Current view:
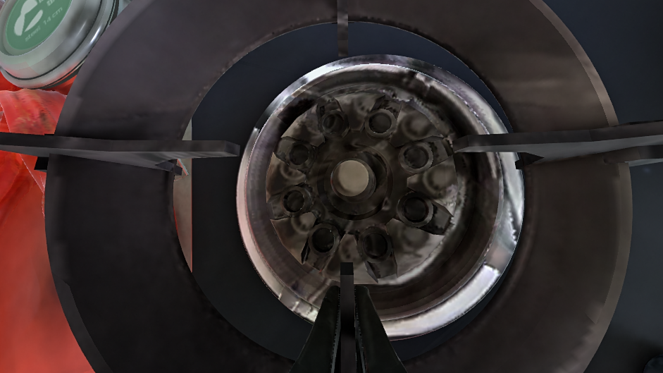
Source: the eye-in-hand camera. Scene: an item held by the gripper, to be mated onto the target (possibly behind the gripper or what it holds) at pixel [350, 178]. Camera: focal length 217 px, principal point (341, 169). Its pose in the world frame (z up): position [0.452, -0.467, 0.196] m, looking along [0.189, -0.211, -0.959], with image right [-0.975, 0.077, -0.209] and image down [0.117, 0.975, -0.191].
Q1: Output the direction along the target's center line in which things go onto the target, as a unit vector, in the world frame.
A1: [0.00, 0.00, -1.00]
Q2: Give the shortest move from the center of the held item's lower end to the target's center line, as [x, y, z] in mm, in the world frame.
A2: [0.8, 2.0, 0.0]
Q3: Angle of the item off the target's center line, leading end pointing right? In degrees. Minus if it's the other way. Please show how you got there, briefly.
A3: Leading end at (345, 169)
50 mm back along its center line: (344, 142)
If it were straight, that would be at (322, 145)
The difference has a component of 22.1 px right
At about 2.44 px/mm, that's 22.1 / 2.44 = 9.1 mm
Its rear end leans asin(9.1 / 50) = 10° that way, so its leading end points left
Answer: -10
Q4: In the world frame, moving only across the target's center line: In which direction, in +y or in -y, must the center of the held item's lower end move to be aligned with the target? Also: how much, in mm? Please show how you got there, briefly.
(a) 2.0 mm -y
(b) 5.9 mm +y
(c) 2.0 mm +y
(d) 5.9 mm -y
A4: Move right ≈ -0.7 mm, along [-1.00, 0.08, 0.00]
Move down in the image ≈ 2.1 mm, along [0.08, 1.00, 0.00]
y: -0.7 × 0.08 + 2.1 × 1.0 = 2.0 mm
Answer: c
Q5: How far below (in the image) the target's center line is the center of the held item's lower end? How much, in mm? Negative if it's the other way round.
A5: -2.1
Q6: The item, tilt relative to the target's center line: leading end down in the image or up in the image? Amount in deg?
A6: Down, 1 deg
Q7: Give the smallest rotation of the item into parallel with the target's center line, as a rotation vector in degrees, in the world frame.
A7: [0, 10, 0]
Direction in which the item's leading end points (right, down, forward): [0.03, 0.21, 0.98]
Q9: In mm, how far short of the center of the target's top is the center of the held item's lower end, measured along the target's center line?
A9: Unclear when looking along the axis: about 14 to 30 mm. A look from the side would settle it.
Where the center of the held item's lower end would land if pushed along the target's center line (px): (351, 175)
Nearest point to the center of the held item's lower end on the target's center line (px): (344, 172)
